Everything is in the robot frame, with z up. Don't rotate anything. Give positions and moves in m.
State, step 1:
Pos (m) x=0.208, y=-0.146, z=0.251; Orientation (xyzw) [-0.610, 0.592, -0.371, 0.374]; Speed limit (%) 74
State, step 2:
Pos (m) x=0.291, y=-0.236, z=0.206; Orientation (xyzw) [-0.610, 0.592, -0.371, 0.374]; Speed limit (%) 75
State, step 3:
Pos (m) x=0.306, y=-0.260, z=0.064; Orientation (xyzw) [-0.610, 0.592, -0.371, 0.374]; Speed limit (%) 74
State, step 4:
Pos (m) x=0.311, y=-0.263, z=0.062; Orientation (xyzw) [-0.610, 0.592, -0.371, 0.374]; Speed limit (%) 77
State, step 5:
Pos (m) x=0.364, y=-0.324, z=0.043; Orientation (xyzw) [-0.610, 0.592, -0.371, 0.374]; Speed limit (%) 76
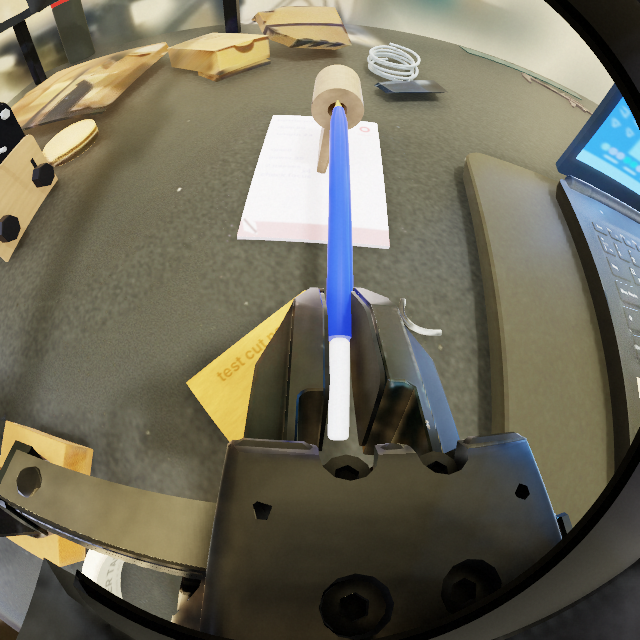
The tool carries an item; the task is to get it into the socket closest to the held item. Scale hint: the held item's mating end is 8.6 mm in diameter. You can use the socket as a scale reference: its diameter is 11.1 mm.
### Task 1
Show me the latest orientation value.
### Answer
[-0.610, 0.592, -0.371, 0.374]
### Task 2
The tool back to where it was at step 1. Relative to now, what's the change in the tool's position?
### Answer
x=-0.156, y=0.178, z=0.208
